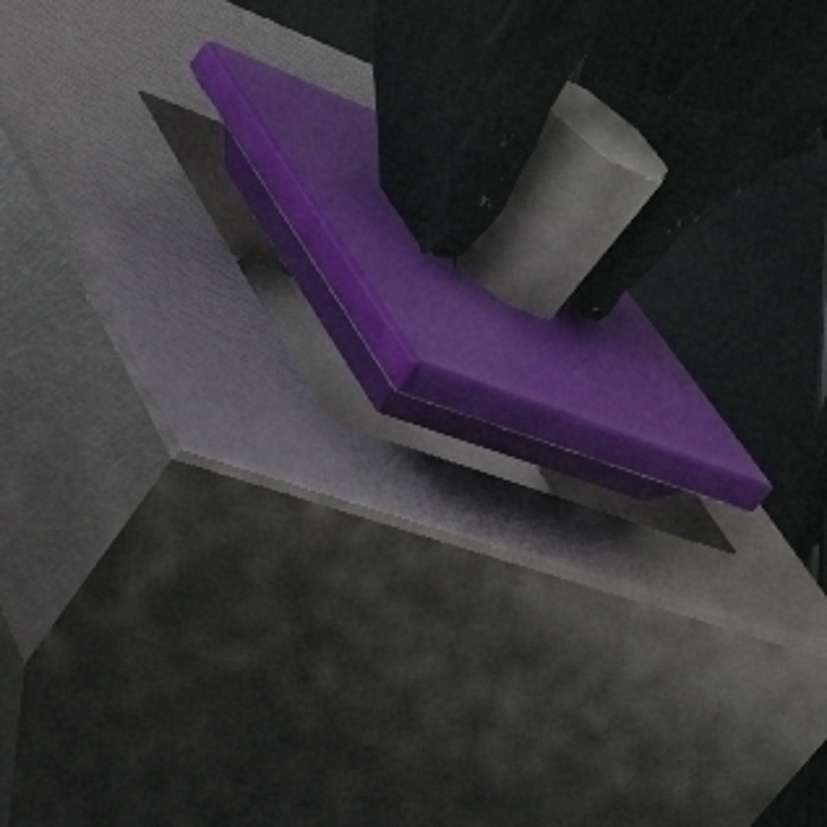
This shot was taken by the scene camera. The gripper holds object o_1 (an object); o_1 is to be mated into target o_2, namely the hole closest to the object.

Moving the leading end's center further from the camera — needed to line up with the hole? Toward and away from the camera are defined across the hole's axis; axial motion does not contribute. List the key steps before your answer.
Leading end at (433, 335), hole at (435, 321)
Gap along the axis ≈ 2.1 mm
Pushed straight in, it lands at (422, 351)
Its miss has a component of 32.6 px nearer to the camera
Scale that way ≈ 3.25 px/mm
Offset = 32.6 / 3.25 = 10.0 mm
Answer: yes

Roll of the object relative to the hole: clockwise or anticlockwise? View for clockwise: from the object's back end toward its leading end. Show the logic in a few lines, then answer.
Across its leading end, its midline runs from (355, 217) to (519, 465)
Matched to the hole, that would run from (362, 220) to (511, 462)
So it's rolled about 3° anticlockwise
Answer: anticlockwise

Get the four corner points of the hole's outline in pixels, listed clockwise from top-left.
(135, 88), (519, 242), (739, 556), (329, 421)

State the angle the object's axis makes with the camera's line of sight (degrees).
71

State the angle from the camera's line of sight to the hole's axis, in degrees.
71

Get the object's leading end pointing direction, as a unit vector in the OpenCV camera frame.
[-0.58, 0.73, 0.36]

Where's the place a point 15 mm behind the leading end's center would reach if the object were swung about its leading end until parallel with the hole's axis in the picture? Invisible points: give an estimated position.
(518, 222)
